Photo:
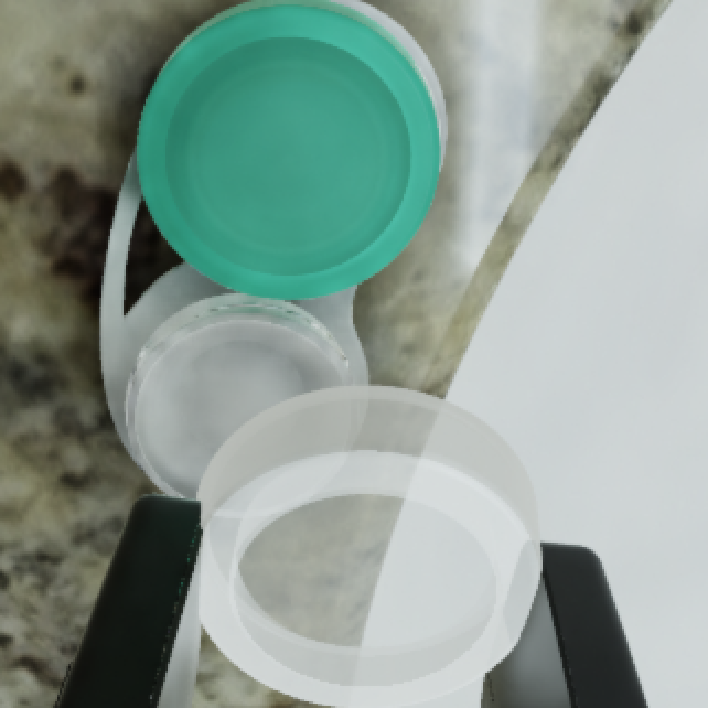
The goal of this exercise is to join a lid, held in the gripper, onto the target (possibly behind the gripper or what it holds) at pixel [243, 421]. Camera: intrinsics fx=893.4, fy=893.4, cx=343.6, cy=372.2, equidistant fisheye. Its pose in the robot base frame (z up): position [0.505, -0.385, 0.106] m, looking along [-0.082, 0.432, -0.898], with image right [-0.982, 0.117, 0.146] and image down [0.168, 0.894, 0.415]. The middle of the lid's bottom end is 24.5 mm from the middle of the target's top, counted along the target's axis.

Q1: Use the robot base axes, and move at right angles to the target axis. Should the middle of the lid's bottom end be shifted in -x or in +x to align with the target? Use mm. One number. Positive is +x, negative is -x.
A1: 10.1
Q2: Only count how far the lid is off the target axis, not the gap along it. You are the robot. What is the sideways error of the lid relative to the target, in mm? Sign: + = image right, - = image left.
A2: +10.1 mm
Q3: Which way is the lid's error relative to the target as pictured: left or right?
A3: Right
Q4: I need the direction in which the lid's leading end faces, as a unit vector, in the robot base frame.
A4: [-0.18, -0.04, -0.98]
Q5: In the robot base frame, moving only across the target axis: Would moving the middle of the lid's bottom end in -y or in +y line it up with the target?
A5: -y
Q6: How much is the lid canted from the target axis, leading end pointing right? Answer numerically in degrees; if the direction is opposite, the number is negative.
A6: 10
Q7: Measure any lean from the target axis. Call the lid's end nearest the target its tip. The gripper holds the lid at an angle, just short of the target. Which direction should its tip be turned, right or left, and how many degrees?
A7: Left, 10 degrees
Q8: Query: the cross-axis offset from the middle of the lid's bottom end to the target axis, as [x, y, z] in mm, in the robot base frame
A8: [10.1, -0.9, 0.0]
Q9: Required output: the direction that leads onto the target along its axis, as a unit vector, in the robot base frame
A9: [0.00, 0.00, -1.00]
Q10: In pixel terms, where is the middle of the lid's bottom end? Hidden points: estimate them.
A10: (365, 534)
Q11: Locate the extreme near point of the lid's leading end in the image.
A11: (341, 384)
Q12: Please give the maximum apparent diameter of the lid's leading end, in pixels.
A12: 343 px
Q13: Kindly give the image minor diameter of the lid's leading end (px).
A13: 270 px
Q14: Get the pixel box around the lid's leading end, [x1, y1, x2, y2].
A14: [194, 383, 536, 654]
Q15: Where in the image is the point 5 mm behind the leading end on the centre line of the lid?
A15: (365, 569)
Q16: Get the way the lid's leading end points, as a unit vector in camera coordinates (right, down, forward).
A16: [0.03, -0.47, 0.88]
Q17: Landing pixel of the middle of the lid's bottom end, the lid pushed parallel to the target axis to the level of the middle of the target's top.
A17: (330, 413)
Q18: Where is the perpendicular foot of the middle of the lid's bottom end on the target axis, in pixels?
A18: (256, 546)
